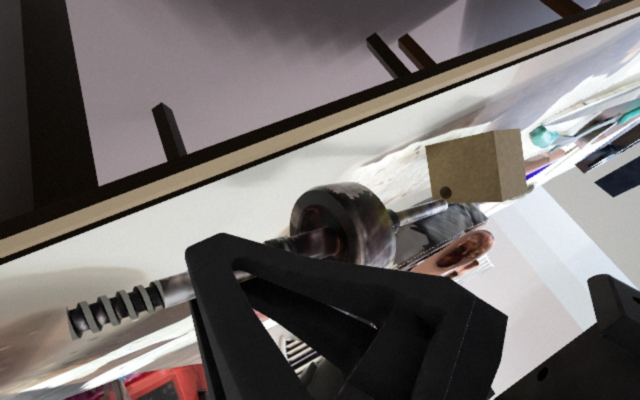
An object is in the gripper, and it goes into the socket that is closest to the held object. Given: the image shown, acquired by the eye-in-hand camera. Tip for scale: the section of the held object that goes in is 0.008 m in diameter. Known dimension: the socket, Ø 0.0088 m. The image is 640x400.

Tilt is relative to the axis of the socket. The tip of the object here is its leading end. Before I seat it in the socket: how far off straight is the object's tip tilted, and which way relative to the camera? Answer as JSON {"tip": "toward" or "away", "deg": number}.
{"tip": "away", "deg": 5}
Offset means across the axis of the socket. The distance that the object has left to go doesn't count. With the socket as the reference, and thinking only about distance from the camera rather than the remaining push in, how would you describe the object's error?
Closer to the camera than the target
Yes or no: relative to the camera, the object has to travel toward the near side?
No
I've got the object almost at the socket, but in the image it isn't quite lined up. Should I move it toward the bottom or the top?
top
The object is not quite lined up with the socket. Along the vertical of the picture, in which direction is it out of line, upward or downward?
Downward
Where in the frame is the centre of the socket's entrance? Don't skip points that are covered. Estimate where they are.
(445, 192)
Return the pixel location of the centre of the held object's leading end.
(442, 204)
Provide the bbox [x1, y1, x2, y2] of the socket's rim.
[439, 186, 451, 199]
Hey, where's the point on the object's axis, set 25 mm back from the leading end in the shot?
(421, 211)
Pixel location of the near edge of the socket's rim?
(451, 190)
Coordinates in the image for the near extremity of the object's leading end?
(448, 202)
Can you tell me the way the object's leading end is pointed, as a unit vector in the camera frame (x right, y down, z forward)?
[0.76, -0.15, 0.63]
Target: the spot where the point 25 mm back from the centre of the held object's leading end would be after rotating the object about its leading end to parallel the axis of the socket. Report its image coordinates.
(418, 212)
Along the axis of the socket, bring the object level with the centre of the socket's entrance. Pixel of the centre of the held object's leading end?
(455, 200)
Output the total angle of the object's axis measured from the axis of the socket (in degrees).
5
